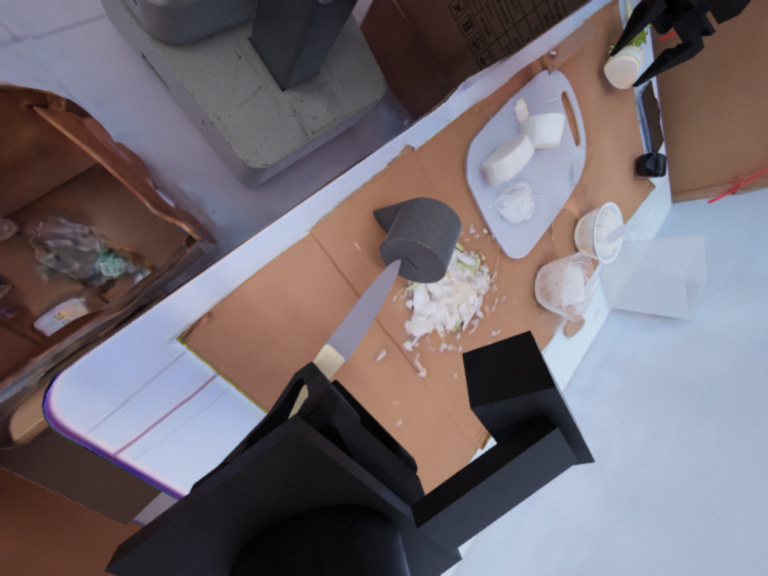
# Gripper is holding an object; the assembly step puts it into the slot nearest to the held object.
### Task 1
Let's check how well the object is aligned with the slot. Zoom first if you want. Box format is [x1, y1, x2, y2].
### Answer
[350, 230, 450, 330]
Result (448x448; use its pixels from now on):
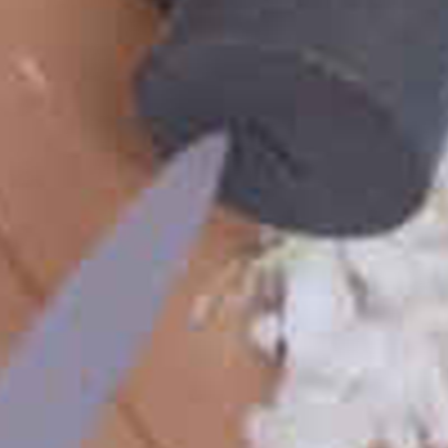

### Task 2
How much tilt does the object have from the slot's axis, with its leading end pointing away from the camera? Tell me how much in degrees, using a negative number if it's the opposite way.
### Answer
6

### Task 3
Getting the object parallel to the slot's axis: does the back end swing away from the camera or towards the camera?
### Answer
Away

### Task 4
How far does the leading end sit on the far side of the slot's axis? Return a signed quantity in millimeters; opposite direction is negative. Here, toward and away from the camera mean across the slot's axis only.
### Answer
-2

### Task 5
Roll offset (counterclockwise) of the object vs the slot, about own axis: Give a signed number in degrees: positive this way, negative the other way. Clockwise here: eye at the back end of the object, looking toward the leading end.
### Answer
0

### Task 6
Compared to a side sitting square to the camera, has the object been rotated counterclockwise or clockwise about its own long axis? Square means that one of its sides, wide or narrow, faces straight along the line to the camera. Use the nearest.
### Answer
Clockwise

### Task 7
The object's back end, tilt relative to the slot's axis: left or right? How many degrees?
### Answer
7 deg left

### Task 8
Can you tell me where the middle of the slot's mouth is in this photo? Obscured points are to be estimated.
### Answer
(276,148)

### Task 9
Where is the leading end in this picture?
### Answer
(225,134)

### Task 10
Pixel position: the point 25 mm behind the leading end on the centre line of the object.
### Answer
(166,219)

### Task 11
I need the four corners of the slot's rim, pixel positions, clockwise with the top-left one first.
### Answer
(247,123), (254,121), (303,172), (297,173)

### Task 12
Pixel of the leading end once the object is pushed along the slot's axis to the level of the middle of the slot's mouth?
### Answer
(231,121)

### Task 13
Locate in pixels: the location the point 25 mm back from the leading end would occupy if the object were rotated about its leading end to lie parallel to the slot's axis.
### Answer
(178,233)
